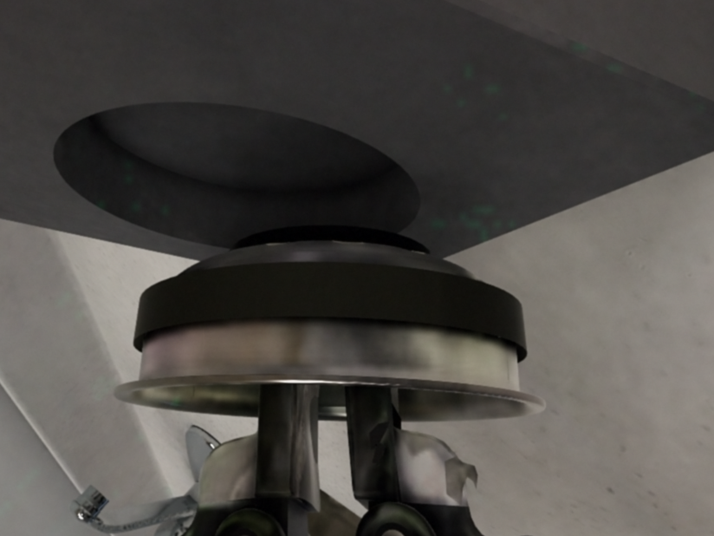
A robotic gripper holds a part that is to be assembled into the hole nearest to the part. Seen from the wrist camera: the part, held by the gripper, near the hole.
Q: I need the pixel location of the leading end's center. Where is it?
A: (329, 259)
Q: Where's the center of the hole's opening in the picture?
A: (239, 196)
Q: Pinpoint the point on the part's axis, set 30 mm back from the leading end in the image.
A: (326, 405)
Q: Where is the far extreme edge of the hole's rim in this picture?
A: (243, 250)
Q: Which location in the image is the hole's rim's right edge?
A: (415, 217)
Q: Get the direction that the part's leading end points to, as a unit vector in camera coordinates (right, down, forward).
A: [0.03, -0.96, 0.27]
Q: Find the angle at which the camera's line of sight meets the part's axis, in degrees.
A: 73°
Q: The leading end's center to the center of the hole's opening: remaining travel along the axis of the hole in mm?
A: 14.0 mm
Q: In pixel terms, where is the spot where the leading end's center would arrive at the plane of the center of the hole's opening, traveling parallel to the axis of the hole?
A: (335, 197)
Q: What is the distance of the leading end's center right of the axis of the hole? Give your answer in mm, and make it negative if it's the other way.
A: 20.7
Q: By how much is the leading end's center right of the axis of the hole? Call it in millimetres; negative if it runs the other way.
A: 20.7
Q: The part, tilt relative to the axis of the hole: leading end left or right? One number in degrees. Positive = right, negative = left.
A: -4
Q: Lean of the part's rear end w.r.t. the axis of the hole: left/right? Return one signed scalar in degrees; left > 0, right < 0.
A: -4
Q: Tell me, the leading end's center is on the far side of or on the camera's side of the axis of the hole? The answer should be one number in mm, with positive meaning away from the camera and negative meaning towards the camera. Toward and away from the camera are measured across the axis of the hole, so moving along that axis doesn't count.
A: -5.8
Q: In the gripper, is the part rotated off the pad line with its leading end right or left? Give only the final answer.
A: right
